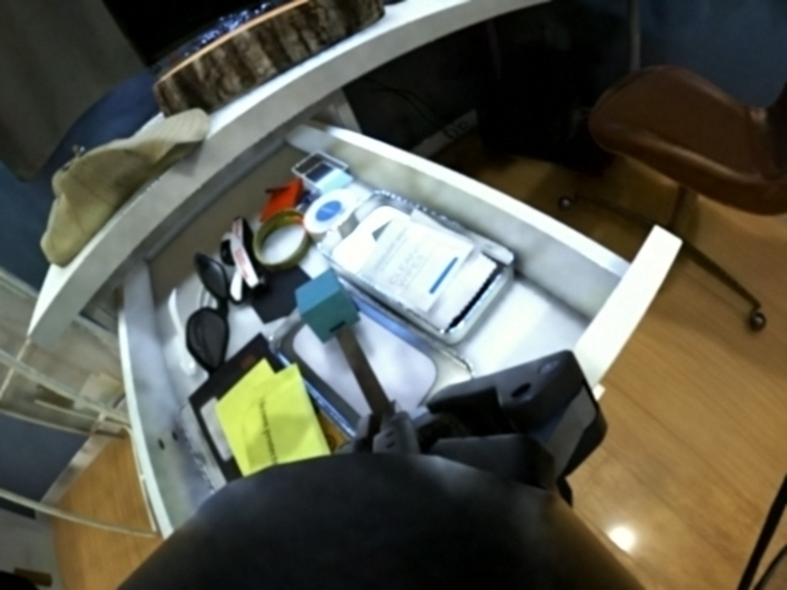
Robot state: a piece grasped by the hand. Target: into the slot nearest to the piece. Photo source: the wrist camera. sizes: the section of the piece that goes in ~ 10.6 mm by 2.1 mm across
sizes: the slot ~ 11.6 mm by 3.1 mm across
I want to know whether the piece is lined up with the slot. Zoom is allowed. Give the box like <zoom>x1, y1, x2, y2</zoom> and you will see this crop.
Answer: <zoom>300, 290, 410, 400</zoom>
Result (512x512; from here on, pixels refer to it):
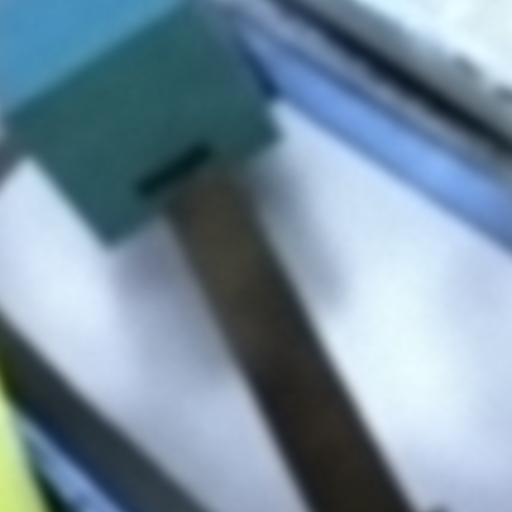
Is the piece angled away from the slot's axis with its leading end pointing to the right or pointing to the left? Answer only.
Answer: left
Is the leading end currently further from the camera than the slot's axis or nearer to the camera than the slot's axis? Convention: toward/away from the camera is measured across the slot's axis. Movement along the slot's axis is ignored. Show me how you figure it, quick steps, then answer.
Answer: Leading end at (194, 181), slot at (173, 171)
Gap along the axis ≈ 9.4 mm
Pushed straight in, it lands at (181, 147)
Its miss has a component of 20.2 px nearer to the camera
Scale that way ≈ 6.34 px/mm
Offset = 20.2 / 6.34 = 3.2 mm
Answer: nearer
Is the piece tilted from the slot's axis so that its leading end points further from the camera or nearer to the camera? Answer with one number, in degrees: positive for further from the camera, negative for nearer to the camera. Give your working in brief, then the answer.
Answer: Leading end at (194, 181)
30 mm back along its center line: (289, 366)
If it were straight, that would be at (246, 312)
The difference has a component of 80.0 px further from the camera
At about 6.69 px/mm, that's 80.0 / 6.69 = 12.0 mm
Its tail end leans asin(12.0 / 30) = 24° that way, so its leading end points nearer to the camera
Answer: -24
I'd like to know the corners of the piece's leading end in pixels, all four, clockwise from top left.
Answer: (157, 198), (226, 157), (232, 164), (163, 205)
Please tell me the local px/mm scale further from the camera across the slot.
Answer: 6.3
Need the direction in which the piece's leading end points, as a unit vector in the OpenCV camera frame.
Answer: [-0.45, -0.69, 0.57]
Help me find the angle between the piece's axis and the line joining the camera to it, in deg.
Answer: 56°
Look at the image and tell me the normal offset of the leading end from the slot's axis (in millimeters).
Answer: 3.8 mm
